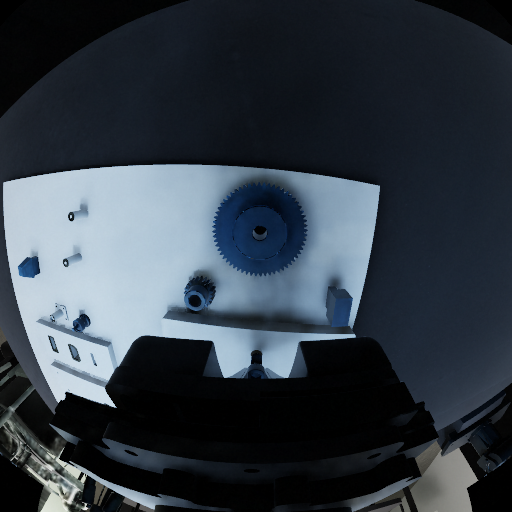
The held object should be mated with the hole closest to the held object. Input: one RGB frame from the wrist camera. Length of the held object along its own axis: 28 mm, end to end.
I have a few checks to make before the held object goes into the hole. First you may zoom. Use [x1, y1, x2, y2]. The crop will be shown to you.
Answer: [220, 320, 320, 420]
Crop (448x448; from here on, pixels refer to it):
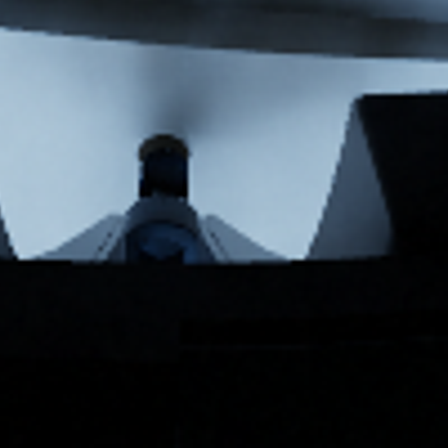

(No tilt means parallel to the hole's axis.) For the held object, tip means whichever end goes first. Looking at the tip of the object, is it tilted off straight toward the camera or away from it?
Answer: Away

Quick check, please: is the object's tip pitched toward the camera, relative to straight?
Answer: No

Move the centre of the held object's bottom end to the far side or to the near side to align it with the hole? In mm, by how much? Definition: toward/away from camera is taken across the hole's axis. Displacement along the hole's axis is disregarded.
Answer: Near side, 0.2 mm
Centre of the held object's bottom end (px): [164, 166]
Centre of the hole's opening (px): [163, 155]
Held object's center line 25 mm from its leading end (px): [161, 245]
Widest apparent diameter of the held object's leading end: 48 px
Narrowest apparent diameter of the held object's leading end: 40 px
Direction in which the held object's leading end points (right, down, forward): [0.02, -0.08, 1.00]
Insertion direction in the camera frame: [0.03, -0.25, 0.97]
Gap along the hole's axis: 3.0 mm
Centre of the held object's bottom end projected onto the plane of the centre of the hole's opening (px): [164, 156]
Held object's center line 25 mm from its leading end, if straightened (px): [160, 267]
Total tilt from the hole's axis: 10°
